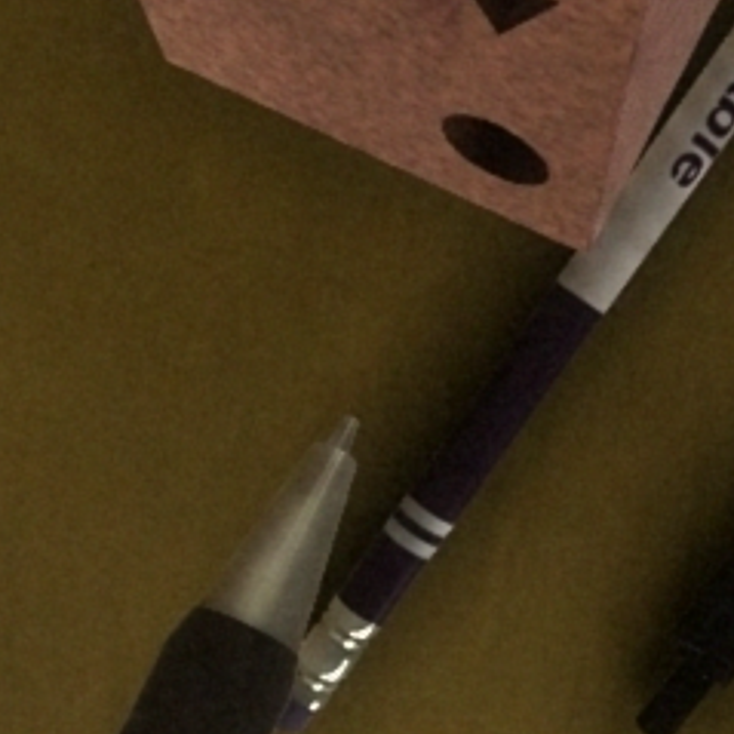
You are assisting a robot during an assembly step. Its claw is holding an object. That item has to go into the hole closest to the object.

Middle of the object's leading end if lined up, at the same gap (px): (355, 413)
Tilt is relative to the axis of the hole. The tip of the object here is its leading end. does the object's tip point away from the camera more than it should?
yes
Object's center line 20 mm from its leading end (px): (239, 650)
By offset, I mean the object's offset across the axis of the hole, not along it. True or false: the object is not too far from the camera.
False
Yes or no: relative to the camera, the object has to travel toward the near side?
Yes
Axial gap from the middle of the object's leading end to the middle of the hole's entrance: 23.4 mm
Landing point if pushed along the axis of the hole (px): (488, 162)
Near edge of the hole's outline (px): (506, 129)
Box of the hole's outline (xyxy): [441, 114, 549, 185]
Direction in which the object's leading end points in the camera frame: [0.41, -0.87, 0.27]
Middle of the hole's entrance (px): (494, 150)
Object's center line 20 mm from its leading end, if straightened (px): (229, 648)
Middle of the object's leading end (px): (352, 419)
